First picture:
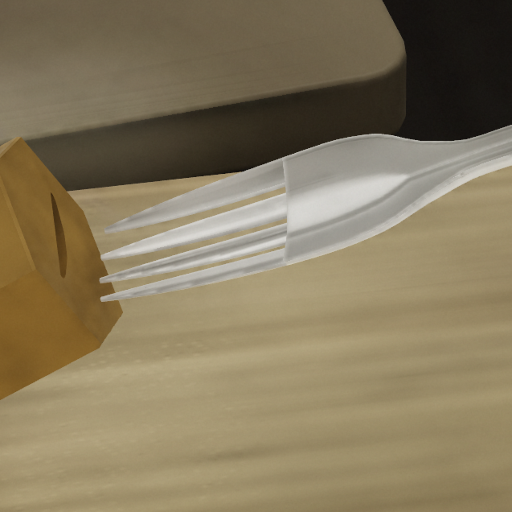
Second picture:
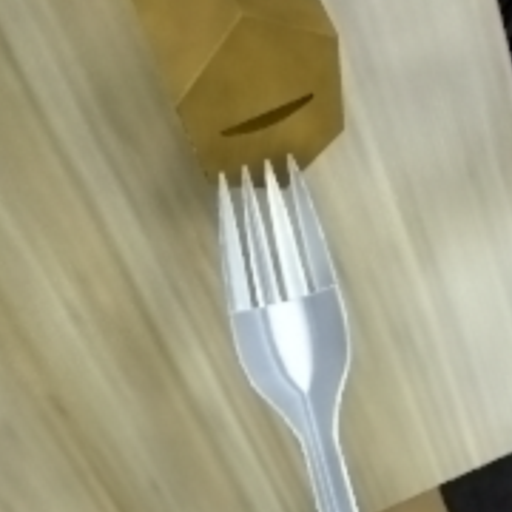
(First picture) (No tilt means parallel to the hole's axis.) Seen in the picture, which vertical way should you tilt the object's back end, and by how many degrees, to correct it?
Up, 11°

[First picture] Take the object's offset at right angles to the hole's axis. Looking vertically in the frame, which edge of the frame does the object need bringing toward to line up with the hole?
The top edge

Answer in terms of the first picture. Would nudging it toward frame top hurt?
No

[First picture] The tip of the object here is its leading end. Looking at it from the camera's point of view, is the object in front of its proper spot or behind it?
front

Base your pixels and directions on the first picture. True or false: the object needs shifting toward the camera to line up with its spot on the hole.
False

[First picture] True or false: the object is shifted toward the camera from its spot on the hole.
True

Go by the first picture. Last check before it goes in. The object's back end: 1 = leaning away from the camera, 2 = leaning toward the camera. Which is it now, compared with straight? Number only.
2

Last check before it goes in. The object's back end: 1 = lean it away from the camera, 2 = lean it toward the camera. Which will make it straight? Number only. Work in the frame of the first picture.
1
